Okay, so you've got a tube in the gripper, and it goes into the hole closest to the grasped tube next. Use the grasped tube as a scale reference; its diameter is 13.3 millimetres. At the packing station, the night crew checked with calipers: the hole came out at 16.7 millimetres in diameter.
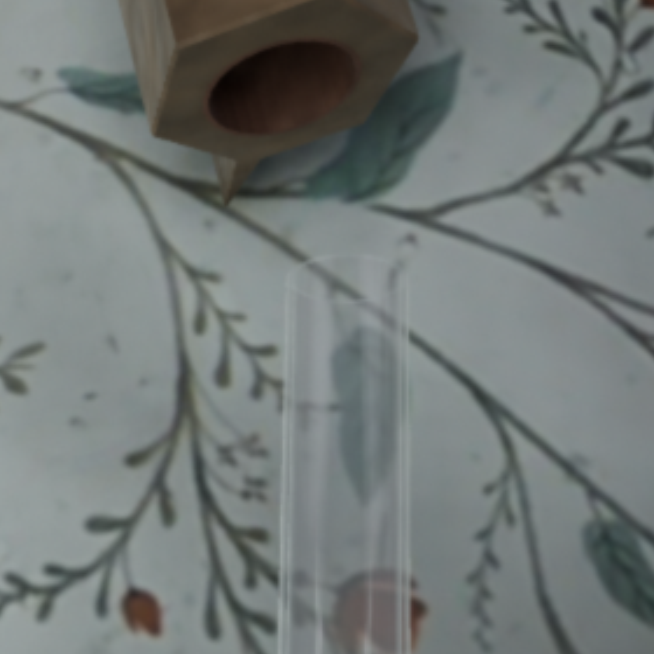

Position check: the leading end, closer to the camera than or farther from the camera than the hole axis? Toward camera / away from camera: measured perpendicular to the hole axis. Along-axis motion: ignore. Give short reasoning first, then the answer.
Leading end at (347, 280), hole at (282, 90)
Gap along the axis ≈ 22.0 mm
Pushed straight in, it lands at (297, 101)
Its miss has a component of 15.1 px farther from the camera
Scale that way ≈ 4.74 px/mm
Offset = 15.1 / 4.74 = 3.2 mm
So: Farther

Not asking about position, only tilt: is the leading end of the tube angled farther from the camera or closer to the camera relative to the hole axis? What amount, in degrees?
6 degrees farther

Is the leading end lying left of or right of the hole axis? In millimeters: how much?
1.3 mm right

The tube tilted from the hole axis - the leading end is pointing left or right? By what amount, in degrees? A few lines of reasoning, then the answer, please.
Leading end at (347, 280)
30 mm back along its center line: (344, 552)
If it were straight, that would be at (420, 545)
The difference has a component of 74.5 px left
At about 9.67 px/mm, that's 74.5 / 9.67 = 7.7 mm
Its back end leans asin(7.7 / 30) = 15° that way, so its leading end points right
So: 15 degrees right
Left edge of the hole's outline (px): (210, 113)
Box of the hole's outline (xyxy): [208, 41, 355, 133]
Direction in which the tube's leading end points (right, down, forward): [0.02, -0.97, 0.22]
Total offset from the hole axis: 3.5 mm
